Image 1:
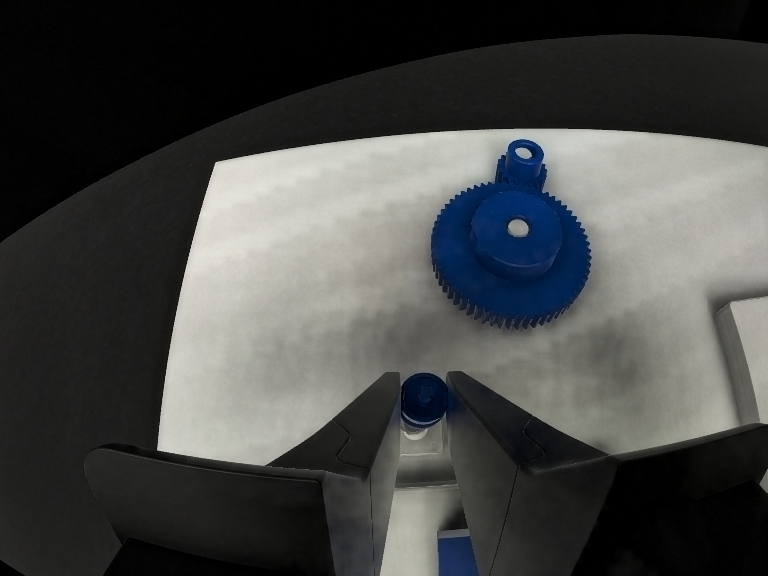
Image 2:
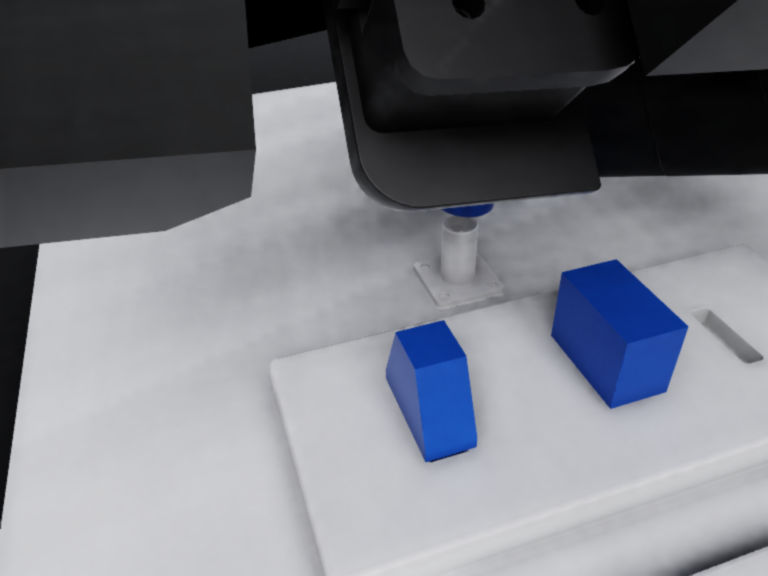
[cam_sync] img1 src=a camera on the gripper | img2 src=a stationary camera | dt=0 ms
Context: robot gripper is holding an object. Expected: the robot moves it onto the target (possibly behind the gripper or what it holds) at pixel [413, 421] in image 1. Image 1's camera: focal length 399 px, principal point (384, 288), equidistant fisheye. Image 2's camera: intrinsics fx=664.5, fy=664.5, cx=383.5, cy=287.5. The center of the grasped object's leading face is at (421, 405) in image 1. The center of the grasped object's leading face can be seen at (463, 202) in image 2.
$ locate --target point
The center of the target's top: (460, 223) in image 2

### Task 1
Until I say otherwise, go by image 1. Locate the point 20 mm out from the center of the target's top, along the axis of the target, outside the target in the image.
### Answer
(410, 410)
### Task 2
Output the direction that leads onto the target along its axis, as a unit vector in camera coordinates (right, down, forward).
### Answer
[0.11, 0.46, 0.88]
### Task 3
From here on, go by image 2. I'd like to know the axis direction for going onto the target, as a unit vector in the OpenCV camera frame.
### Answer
[0.03, 0.79, 0.62]
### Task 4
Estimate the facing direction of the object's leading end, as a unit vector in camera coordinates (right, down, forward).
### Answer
[-0.06, 0.78, 0.62]
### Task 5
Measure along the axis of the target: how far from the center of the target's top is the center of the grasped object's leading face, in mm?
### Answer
3 mm
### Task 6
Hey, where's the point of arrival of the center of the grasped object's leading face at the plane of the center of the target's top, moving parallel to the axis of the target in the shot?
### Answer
(463, 212)
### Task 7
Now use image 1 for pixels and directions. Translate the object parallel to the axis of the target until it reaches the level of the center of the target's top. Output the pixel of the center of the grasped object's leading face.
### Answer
(421, 407)
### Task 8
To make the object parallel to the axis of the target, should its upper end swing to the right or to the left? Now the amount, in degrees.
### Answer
left, 5°
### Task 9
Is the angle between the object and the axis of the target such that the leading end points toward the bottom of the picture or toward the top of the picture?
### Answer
up
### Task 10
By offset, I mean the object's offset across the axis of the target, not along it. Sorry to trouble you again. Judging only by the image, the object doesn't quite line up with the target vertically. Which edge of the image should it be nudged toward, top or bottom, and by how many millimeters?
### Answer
Bottom, 4 mm
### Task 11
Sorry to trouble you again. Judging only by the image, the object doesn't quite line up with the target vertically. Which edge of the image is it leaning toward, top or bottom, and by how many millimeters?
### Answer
Top, 4 mm
